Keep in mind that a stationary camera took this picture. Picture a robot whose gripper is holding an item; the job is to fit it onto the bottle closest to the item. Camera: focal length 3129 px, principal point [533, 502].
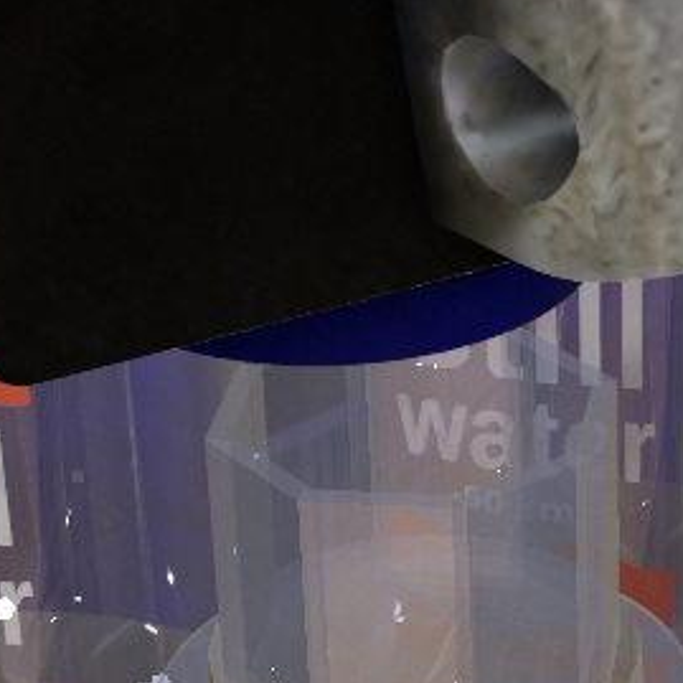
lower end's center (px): [338, 246]
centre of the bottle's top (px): [414, 409]
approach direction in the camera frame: [0.02, 0.87, 0.49]
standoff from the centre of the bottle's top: 10.4 mm
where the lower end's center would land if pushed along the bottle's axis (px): [347, 413]
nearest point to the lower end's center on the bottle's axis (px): [407, 241]
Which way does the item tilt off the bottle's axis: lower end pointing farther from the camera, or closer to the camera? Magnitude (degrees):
farther, 1 degree
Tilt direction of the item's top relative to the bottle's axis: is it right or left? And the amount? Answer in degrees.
0 degrees
